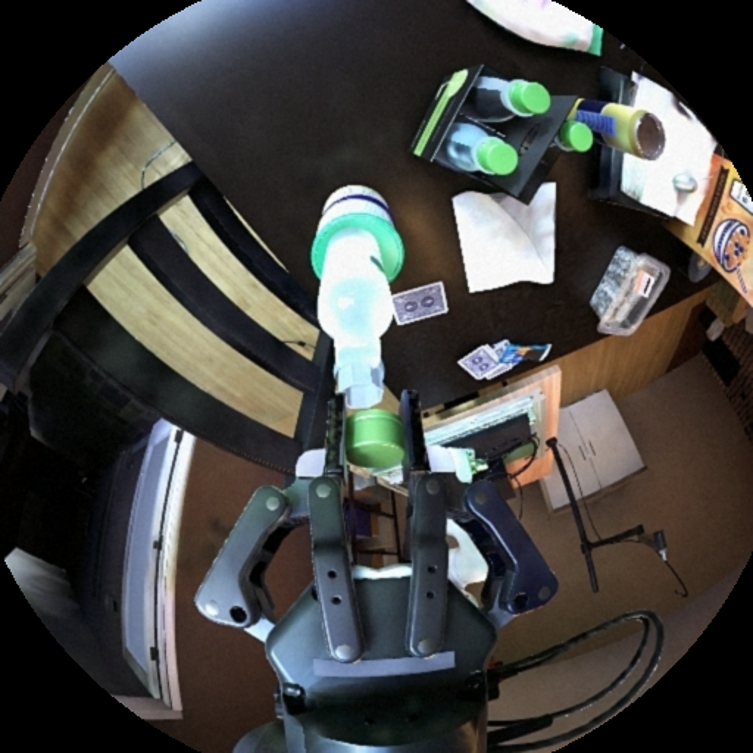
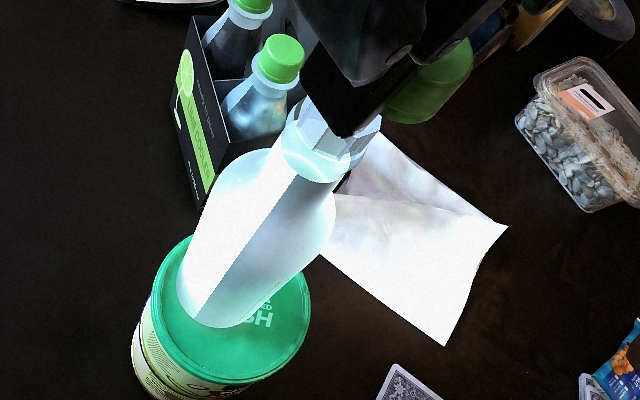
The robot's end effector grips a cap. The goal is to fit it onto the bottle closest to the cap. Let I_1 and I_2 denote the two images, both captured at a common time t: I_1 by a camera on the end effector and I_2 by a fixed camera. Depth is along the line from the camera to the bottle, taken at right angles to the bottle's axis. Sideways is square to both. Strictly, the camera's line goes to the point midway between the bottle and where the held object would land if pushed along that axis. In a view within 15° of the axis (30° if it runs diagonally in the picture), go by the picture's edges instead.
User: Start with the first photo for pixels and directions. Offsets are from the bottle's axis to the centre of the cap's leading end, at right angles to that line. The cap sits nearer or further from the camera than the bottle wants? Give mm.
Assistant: Further, 4.9 mm.
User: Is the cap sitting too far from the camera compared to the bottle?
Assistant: Yes
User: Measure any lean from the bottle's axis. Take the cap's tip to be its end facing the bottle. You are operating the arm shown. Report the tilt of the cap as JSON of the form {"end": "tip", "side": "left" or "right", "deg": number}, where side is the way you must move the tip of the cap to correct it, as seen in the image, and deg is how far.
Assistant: {"end": "tip", "side": "left", "deg": 3.3}
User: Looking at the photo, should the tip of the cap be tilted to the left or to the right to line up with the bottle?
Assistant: To the left.
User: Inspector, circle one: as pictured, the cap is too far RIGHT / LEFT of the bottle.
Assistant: Right
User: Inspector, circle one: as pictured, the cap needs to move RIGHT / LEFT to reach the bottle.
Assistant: Left
